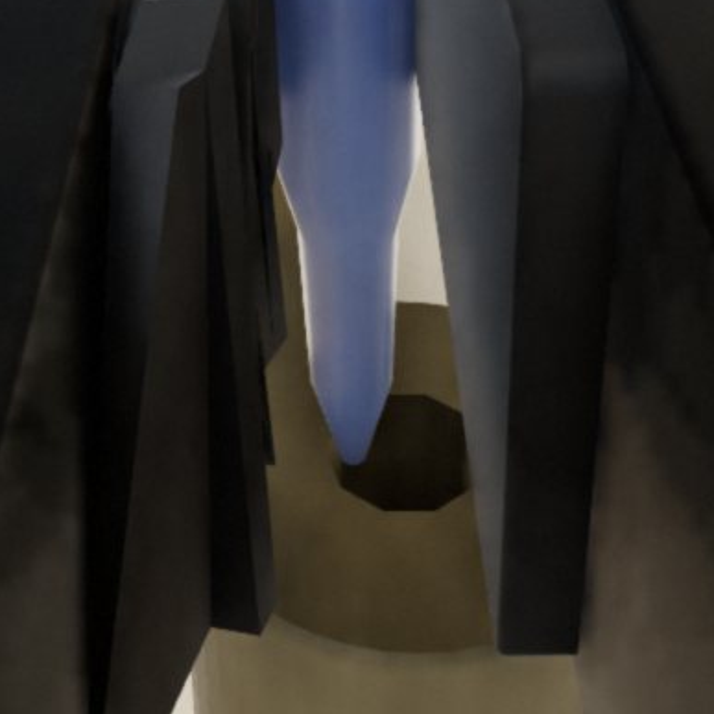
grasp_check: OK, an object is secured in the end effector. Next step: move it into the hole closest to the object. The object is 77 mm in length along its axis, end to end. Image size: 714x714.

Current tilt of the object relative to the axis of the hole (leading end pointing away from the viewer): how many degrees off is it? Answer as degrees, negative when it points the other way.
+2

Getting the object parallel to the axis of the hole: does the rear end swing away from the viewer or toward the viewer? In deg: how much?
2° away

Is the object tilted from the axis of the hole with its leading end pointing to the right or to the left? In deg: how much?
1° right

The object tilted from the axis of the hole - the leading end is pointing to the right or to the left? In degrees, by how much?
1° right

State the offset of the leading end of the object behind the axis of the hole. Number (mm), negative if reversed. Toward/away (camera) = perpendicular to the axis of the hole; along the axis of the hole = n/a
-3.8

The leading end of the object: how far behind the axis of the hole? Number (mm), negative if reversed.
-3.8

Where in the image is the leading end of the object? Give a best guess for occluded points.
(353, 454)

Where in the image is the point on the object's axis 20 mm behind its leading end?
(348, 241)

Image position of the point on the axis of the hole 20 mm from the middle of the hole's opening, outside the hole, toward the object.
(408, 240)

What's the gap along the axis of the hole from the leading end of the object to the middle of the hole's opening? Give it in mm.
3.2 mm

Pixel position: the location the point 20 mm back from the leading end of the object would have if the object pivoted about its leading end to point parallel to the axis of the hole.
(352, 235)

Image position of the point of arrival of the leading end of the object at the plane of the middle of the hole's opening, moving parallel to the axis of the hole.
(353, 486)
